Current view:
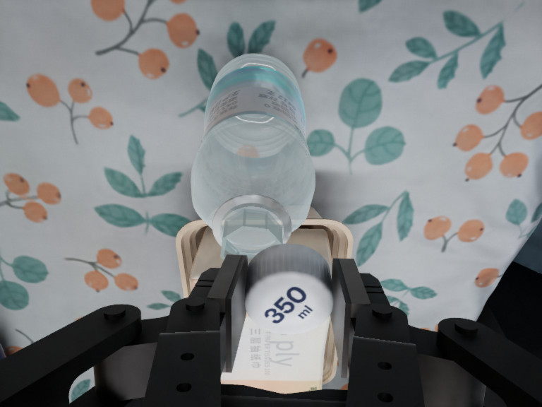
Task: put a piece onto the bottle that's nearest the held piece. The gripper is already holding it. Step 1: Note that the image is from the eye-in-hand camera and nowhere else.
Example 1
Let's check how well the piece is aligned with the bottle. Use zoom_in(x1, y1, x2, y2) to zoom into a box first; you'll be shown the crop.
zoom_in(200, 170, 400, 370)
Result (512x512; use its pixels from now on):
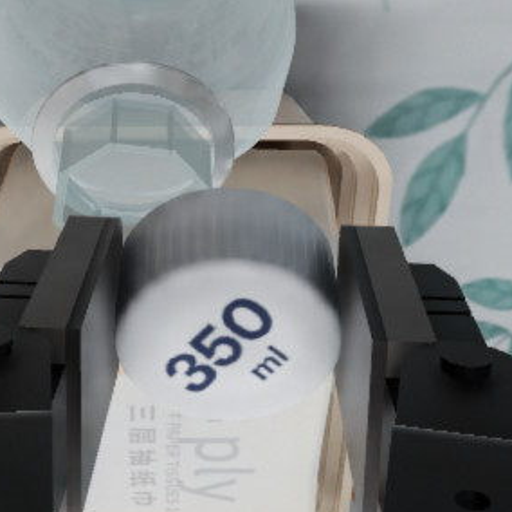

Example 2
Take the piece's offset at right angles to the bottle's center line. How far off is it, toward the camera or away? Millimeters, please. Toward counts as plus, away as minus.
+1 mm

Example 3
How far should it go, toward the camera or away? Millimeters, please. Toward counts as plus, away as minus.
-1 mm

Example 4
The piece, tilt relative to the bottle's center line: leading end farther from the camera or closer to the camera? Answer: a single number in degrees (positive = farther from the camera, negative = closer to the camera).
+0.2

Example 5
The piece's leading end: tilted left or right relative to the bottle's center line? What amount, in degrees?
1.2° right

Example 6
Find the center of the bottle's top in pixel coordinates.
[131, 207]

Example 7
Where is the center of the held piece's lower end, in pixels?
[225, 269]

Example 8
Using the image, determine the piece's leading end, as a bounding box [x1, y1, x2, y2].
[118, 186, 333, 345]

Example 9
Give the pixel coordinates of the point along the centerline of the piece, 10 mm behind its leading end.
[228, 322]

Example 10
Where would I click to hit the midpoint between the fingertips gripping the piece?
[228, 309]

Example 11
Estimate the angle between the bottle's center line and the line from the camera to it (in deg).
40.4

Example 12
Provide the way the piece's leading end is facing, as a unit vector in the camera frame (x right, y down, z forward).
[0.00, -0.56, 0.83]

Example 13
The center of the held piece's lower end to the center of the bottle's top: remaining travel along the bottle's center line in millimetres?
15 mm

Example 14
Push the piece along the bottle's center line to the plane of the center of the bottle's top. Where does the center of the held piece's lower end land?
[221, 199]
